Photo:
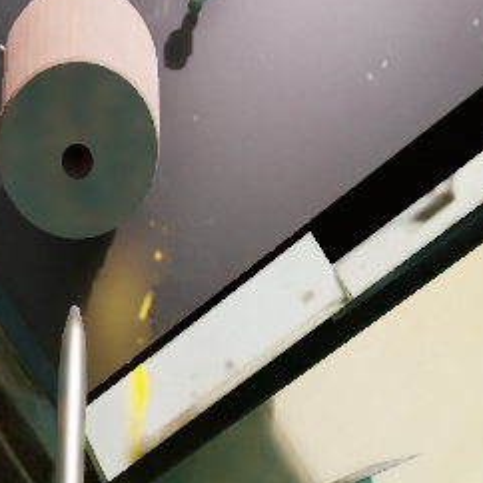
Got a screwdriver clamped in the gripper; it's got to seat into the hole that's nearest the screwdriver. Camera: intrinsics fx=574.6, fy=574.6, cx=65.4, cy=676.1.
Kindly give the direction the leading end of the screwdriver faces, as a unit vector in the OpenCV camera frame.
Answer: [0.01, -1.00, 0.10]
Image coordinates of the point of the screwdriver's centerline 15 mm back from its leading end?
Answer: (73, 391)
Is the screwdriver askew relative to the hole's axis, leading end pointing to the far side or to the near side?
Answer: Near side
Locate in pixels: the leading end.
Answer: (74, 308)
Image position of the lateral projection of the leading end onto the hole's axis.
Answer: (74, 308)
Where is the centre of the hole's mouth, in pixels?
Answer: (77, 161)
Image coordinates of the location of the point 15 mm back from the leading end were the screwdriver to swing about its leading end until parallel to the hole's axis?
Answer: (73, 383)
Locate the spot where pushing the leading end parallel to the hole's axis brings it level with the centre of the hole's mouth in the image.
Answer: (77, 162)
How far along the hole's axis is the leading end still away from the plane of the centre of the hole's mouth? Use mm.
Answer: 32.6 mm
